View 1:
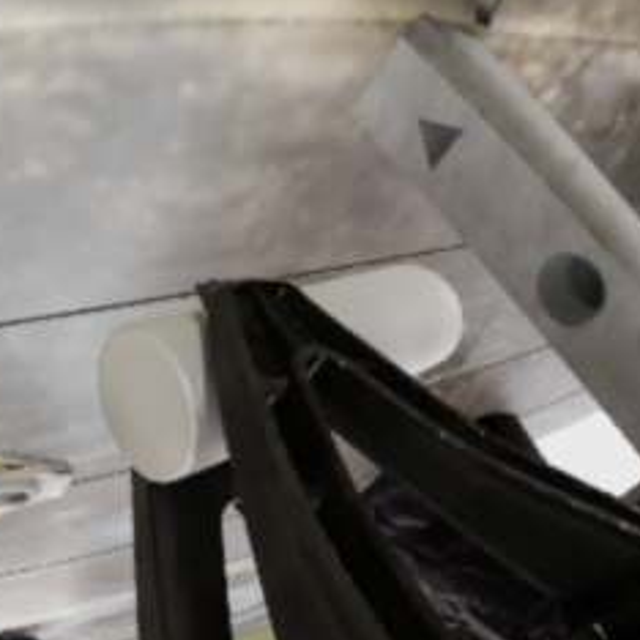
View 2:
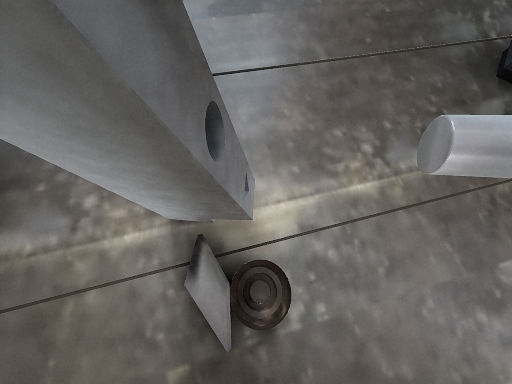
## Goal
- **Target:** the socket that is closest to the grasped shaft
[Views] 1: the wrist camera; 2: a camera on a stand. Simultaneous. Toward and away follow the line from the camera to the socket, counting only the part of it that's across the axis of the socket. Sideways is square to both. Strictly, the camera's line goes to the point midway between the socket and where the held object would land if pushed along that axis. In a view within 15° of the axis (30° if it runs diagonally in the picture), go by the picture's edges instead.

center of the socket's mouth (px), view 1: (569, 289)
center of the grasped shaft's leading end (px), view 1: (416, 314)
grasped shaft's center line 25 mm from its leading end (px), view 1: (344, 338)
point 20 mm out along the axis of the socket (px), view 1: (541, 301)
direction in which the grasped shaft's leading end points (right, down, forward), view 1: [0.55, -0.05, 0.83]
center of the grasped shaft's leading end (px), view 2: (431, 146)
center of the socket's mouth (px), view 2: (216, 133)
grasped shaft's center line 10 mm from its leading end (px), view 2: (466, 147)
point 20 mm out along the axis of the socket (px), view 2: (272, 132)
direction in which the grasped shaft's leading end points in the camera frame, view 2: [-0.97, -0.10, 0.21]
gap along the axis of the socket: 73.4 mm
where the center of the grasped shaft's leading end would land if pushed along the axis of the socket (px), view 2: (221, 149)
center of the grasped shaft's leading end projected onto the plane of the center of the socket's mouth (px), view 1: (560, 265)

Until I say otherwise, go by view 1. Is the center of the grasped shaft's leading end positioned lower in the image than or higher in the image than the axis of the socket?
higher

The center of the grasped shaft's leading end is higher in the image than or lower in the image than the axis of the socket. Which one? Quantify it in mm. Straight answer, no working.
7.2 mm higher

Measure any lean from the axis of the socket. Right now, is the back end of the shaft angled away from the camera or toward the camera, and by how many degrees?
Toward the camera, 6 degrees

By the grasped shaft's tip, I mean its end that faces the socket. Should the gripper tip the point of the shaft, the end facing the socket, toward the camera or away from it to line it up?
Toward the camera

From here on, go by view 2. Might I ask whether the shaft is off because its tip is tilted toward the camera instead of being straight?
No

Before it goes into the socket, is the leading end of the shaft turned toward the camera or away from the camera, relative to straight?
away
